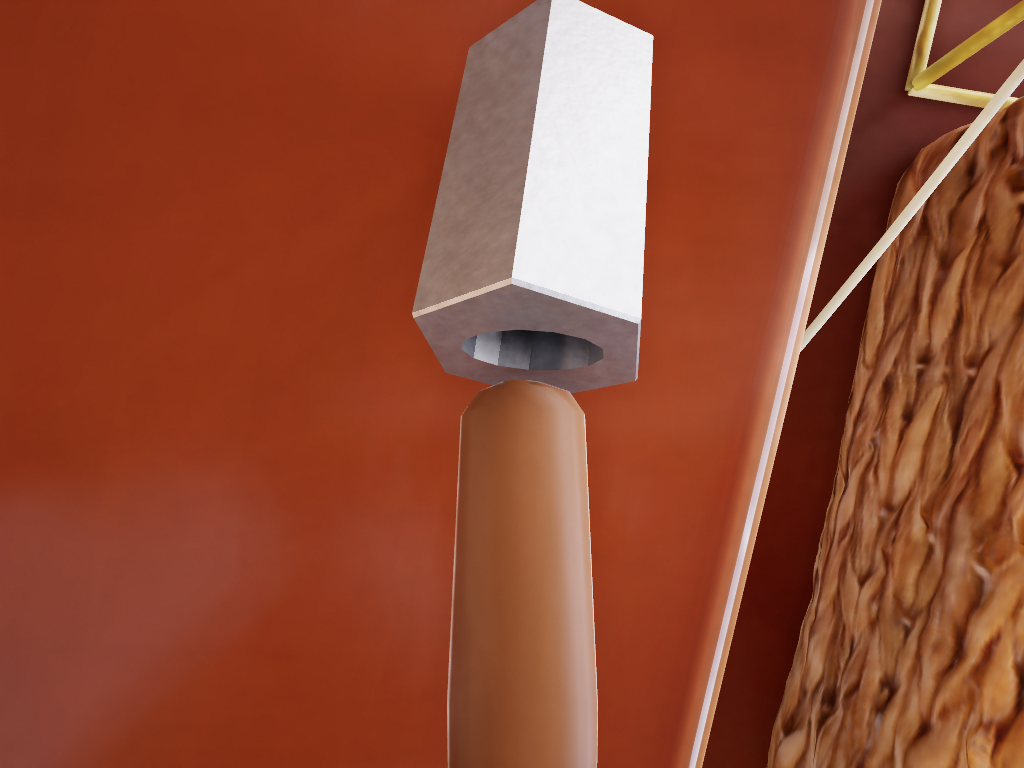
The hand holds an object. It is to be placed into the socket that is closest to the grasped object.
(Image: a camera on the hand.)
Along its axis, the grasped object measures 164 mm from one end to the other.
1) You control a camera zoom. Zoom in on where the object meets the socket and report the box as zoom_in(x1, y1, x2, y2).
zoom_in(370, 228, 910, 768)
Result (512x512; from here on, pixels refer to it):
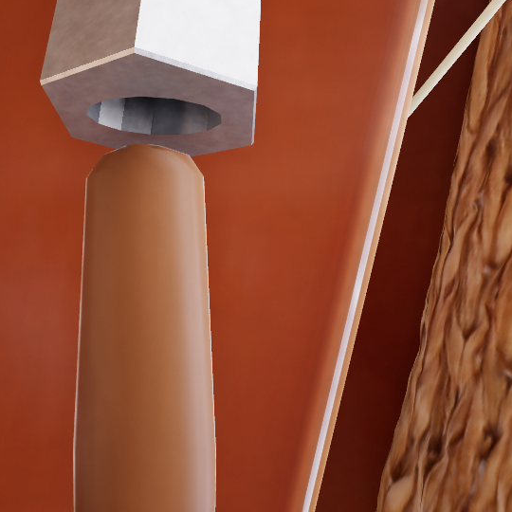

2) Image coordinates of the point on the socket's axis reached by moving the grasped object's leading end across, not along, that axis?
[149, 141]

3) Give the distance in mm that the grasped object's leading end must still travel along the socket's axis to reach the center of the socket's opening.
4 mm

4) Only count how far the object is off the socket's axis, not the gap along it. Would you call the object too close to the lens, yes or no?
No

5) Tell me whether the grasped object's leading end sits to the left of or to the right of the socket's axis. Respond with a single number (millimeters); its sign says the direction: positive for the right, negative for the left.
-1

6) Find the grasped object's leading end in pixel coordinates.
[143, 151]

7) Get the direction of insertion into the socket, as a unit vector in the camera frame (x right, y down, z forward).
[0.12, -0.91, 0.40]

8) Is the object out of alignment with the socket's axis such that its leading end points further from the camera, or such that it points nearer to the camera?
nearer

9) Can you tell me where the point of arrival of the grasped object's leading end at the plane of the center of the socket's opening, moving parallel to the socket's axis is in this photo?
[146, 127]

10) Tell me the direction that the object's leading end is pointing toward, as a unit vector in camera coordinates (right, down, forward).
[0.01, -0.98, 0.20]

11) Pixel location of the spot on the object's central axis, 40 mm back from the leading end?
[142, 457]

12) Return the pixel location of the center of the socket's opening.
[152, 116]
